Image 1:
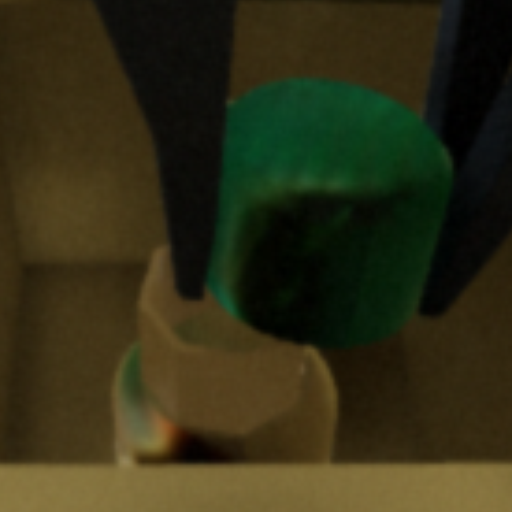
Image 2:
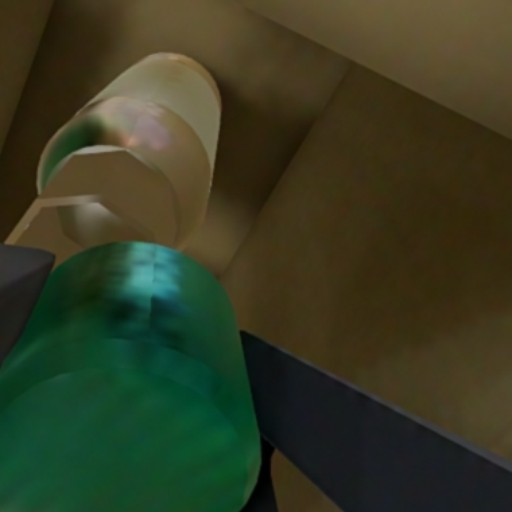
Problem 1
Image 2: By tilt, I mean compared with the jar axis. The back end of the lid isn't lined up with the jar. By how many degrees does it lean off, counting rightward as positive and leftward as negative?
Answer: +6°
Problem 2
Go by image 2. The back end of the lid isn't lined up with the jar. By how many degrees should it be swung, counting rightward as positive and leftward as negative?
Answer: -6°
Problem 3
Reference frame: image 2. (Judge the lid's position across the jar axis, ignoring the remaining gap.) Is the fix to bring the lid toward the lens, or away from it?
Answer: Toward the lens, 3.3 mm.
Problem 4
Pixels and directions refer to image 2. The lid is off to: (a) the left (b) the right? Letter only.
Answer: b
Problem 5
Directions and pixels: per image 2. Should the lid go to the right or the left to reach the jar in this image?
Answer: The left
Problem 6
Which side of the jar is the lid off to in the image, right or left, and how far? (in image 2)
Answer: Right, 11.1 mm
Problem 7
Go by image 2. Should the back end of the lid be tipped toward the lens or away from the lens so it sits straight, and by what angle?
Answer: Away from the lens, 5°
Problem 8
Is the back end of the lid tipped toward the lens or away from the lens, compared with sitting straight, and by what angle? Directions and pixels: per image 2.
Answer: Toward the lens, 5°
